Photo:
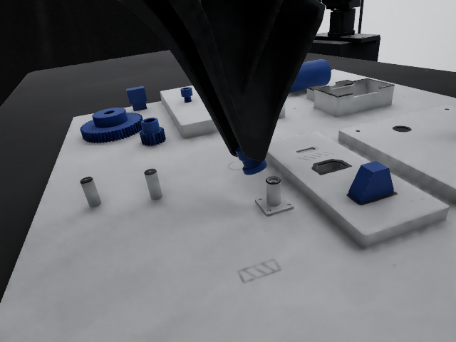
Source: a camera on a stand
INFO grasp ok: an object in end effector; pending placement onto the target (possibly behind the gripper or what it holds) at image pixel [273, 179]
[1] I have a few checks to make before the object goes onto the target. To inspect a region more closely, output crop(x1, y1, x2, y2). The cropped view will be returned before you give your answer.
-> crop(210, 120, 310, 220)
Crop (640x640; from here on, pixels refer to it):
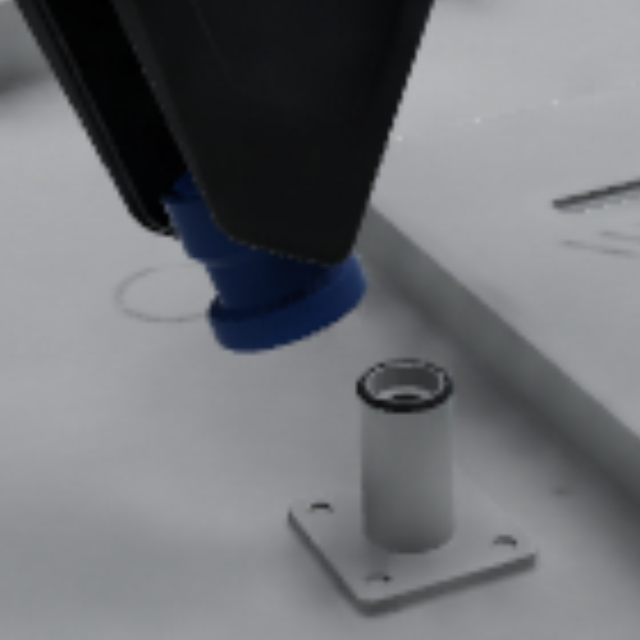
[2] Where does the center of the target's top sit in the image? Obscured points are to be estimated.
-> (404, 382)
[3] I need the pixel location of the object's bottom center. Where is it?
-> (293, 315)
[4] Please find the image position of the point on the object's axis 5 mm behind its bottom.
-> (272, 265)
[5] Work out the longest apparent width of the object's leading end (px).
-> 162 px
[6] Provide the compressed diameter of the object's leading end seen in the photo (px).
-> 52 px
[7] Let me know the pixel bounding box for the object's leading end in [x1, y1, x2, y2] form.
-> [219, 277, 370, 355]
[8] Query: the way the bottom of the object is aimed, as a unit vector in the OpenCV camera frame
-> [0.39, 0.87, 0.29]
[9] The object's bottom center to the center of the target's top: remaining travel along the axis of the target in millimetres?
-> 5.4 mm
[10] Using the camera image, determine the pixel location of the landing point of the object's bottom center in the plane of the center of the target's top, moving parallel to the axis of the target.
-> (297, 368)
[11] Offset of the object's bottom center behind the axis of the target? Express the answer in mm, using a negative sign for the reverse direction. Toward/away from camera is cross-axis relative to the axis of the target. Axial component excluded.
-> +3.3
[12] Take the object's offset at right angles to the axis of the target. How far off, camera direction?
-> 3.3 mm too far from the camera.
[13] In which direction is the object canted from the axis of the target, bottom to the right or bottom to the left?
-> Right
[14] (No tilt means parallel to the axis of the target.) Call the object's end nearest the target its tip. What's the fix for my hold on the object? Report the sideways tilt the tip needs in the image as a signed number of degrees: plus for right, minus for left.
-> -18°
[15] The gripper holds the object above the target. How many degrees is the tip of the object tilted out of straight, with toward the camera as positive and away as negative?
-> +8°
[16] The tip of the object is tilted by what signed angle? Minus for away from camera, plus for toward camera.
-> +8°
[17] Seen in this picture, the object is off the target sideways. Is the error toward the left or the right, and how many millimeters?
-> Toward the left, 9.3 mm
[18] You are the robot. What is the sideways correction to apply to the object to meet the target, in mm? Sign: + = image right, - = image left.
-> +9.3 mm
